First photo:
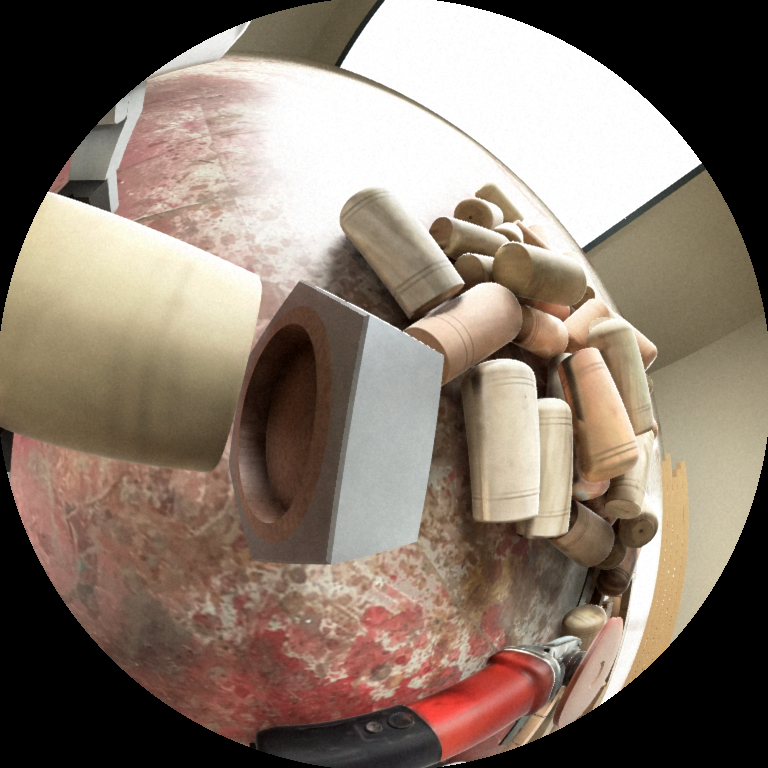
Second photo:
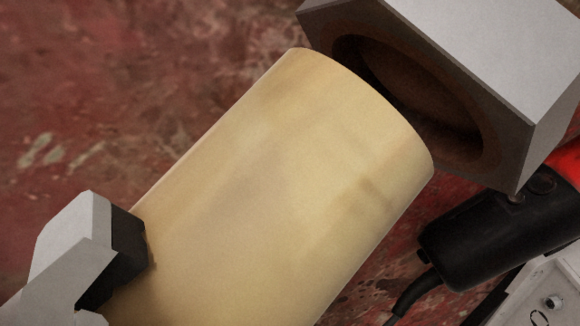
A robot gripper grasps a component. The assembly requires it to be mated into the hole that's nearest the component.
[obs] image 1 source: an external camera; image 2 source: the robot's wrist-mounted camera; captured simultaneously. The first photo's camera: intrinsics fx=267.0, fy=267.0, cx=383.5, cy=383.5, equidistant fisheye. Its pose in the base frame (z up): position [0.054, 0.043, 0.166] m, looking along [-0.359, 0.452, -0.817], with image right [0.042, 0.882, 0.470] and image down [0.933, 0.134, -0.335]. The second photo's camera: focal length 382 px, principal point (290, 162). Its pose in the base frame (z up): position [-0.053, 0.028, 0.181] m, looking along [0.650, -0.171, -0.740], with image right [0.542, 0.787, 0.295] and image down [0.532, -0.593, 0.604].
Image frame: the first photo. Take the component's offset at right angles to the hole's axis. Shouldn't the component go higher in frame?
No
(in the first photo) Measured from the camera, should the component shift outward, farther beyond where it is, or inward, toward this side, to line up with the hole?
Inward
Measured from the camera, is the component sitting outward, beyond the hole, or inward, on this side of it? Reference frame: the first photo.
Outward
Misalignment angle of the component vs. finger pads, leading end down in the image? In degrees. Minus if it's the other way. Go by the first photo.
0
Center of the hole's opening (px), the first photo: (265, 420)
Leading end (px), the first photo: (224, 371)
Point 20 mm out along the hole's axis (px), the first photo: (199, 406)
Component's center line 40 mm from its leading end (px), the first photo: (98, 334)
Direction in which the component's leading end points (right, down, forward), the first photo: [0.70, 0.23, 0.67]
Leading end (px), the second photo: (357, 115)
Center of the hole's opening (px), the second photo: (400, 103)
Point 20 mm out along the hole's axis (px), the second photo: (360, 149)
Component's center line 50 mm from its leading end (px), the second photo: (245, 239)
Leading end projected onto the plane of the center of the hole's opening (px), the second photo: (388, 80)
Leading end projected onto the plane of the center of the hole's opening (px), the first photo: (269, 383)
